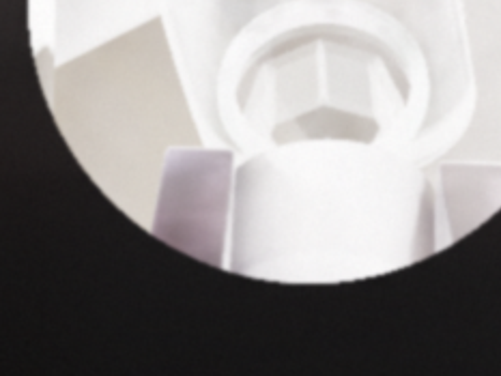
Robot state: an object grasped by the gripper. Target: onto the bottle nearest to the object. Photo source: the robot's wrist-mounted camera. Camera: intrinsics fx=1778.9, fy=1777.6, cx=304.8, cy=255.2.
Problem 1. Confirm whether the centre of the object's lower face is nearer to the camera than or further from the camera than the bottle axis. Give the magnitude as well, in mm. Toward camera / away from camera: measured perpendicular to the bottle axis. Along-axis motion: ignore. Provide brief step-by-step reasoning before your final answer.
Leading end at (327, 205), bottle at (327, 163)
Gap along the axis ≈ 8.0 mm
Pushed straight on, it lands at (325, 160)
Its miss has a component of 2.7 px nearer to the camera
Scale that way ≈ 7.38 px/mm
Offset = 2.7 / 7.38 = 0.4 mm
Answer: 0.4 mm nearer

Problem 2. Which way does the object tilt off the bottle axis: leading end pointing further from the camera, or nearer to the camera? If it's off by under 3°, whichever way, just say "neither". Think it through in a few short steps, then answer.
If it were straight, the object would be seen about 38° from end-on
It's seen about 54° from end-on
Its tail end leans 54 - 38 = 16° further from the camera, so its leading end points nearer to the camera
Answer: Nearer

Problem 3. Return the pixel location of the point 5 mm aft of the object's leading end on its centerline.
(327, 244)

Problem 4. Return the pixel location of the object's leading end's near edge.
(321, 137)

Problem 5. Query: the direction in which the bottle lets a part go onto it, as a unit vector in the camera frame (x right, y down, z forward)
[-0.02, -0.63, 0.77]

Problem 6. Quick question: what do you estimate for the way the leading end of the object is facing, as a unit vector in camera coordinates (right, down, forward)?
[0.01, -0.82, 0.57]

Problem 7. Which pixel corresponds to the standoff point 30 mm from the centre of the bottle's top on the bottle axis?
(337, 348)
